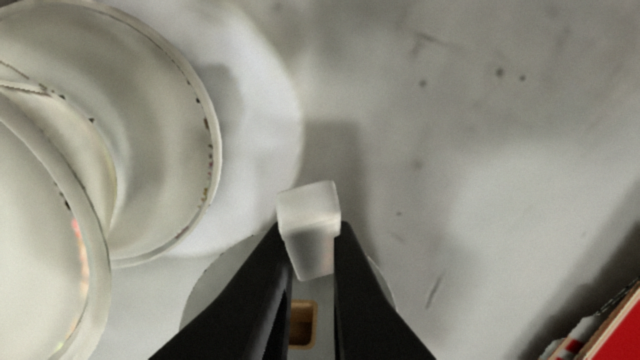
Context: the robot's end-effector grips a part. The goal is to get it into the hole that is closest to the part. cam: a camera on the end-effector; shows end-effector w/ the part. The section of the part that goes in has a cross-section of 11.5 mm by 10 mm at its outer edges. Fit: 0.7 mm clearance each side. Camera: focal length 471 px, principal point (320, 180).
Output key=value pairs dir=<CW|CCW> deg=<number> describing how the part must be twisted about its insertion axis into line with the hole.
dir=CW deg=13
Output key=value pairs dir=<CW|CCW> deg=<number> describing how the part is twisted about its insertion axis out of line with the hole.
dir=CCW deg=13
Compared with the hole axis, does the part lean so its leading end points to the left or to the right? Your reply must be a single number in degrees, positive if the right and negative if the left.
0
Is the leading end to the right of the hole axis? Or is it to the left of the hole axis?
right
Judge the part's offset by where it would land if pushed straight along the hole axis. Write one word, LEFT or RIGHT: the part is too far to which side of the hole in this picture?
RIGHT
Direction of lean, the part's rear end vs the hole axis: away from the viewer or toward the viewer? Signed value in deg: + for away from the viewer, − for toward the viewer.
0
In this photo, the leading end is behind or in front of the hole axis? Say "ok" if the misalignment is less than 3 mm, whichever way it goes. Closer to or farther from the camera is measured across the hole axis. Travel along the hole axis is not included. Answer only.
behind
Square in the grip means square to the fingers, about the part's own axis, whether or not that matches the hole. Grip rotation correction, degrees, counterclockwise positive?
-11°
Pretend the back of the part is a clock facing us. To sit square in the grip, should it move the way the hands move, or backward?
It should move the way the hands move, 11°.
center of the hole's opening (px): (288, 323)
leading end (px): (314, 262)
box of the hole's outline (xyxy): [261, 301, 313, 346]
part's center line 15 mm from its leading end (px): (309, 232)
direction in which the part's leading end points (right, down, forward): [0.06, 0.57, 0.82]
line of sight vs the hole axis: 19°
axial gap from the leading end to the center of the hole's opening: 20 mm
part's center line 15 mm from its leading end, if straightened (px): (309, 232)
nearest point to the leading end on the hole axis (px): (278, 295)
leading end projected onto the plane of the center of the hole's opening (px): (318, 293)
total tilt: 0°
